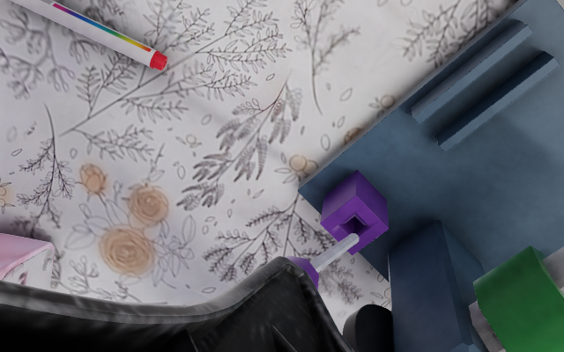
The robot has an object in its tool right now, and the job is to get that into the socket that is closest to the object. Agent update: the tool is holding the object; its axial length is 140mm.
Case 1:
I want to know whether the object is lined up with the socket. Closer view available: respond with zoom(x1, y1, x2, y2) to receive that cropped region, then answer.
zoom(310, 170, 430, 290)
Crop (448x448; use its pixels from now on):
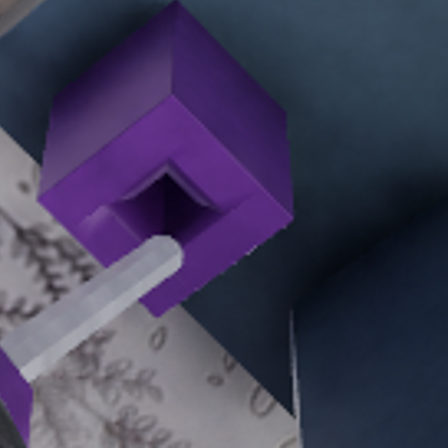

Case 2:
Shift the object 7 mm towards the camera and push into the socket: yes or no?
No. That move goes the wrong way. Tilt the object's back end 13.0° right and 18.8° away from the camera, pivoting on its leading end. Shift the object 7 mm away from the camera. Then guide it straight in.
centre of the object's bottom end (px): [166, 252]
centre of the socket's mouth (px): [164, 209]
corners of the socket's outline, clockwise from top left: [108, 205], [167, 160], [220, 214], [160, 258]
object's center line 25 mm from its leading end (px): [116, 287]
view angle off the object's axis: 16.7°
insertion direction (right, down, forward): [0.14, -0.39, 0.91]
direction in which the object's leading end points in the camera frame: [0.36, -0.06, 0.93]
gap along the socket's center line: 25 mm
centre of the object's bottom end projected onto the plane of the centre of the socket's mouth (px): [170, 164]
